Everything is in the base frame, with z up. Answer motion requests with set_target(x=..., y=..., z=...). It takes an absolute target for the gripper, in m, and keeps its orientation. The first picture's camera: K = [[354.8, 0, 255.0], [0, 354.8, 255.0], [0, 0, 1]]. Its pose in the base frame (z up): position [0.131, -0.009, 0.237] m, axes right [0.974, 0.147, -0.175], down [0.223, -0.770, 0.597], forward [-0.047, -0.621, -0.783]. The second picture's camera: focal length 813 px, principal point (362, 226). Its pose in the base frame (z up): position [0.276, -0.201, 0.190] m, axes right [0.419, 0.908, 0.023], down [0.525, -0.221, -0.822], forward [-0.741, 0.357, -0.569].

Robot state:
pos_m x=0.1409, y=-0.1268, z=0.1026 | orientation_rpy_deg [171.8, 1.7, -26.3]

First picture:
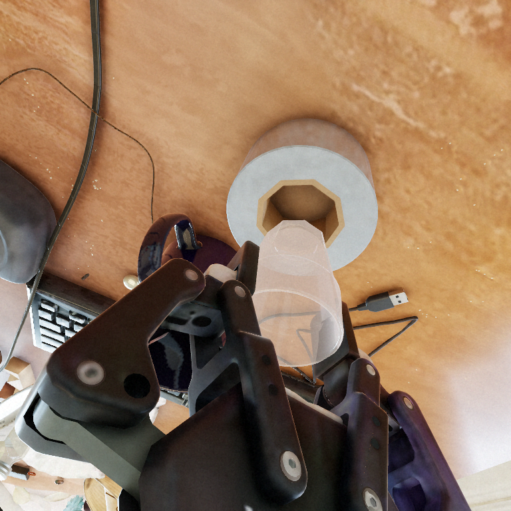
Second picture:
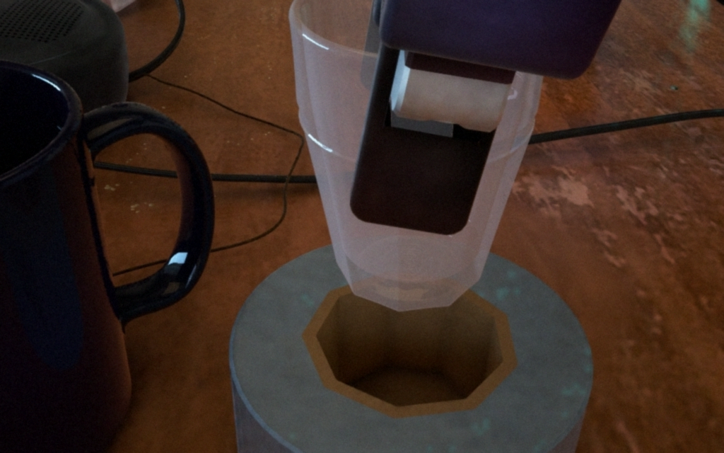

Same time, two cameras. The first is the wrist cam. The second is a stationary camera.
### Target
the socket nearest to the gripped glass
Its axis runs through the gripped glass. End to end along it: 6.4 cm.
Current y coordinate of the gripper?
-0.1268

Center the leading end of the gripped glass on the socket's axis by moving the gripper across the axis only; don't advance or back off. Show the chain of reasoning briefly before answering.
Now at x=0.1409, y=-0.1268, z=0.1026
Move by x=-0.0001, y=0.0019, z=0.0000
x: 0.1409 - 0.0001 = 0.1408
y: -0.1268 + 0.0019 = -0.1249
z: 0.1026 + 0.0000 = 0.1026
Answer: set_target(x=0.1408, y=-0.1249, z=0.1026)
